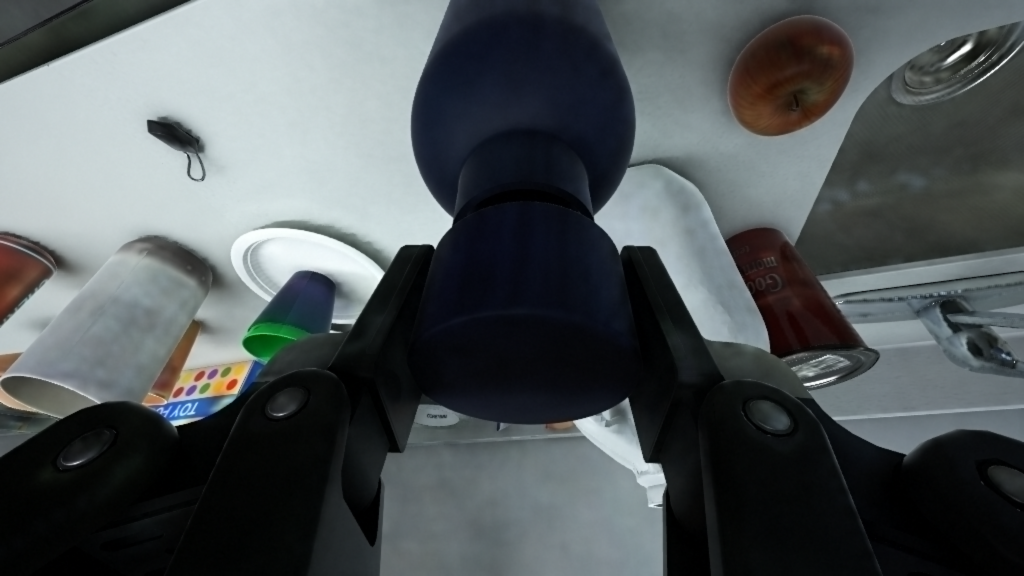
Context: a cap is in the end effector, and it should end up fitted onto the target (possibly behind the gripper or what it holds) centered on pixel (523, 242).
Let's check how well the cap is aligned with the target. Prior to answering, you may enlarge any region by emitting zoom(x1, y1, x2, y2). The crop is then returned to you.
zoom(350, 0, 760, 410)
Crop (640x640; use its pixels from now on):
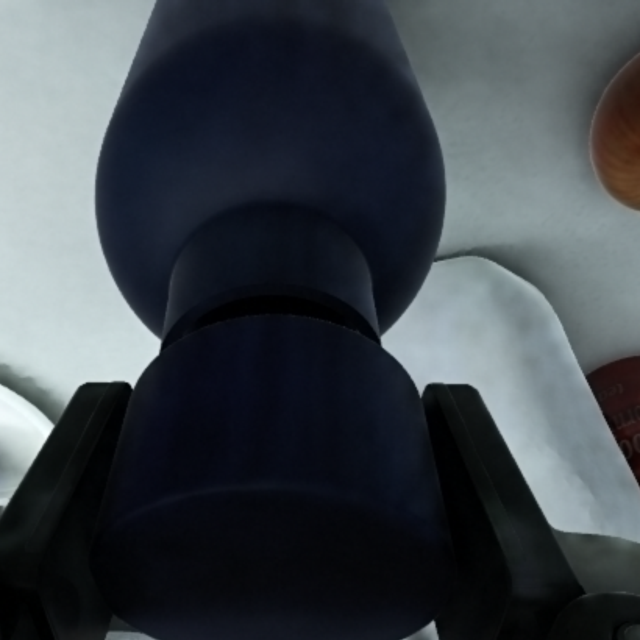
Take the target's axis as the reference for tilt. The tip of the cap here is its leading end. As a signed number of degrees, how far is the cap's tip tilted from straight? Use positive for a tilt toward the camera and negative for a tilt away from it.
-4°
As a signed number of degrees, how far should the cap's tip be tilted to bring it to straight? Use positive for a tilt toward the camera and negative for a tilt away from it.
+4°
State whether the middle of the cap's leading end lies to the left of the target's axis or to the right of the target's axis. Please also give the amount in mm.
0 mm
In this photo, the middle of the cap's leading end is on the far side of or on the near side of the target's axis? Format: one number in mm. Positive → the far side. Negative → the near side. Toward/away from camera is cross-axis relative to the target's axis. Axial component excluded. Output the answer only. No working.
-2
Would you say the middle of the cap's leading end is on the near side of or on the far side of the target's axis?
near side
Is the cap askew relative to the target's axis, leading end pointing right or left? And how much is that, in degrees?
right, 1 degree
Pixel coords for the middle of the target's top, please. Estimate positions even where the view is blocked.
[270, 378]
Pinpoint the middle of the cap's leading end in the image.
[273, 432]
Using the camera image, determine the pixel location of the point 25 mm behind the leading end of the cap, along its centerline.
[269, 587]
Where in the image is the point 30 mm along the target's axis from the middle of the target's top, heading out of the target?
[271, 541]
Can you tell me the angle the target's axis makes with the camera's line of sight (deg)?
45 degrees
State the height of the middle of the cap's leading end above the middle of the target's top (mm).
13 mm
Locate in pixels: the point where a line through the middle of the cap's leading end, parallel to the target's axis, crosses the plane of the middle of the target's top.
[273, 370]
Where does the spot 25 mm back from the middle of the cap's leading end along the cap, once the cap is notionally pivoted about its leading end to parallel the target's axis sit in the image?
[275, 593]
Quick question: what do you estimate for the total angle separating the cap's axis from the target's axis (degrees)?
4 degrees
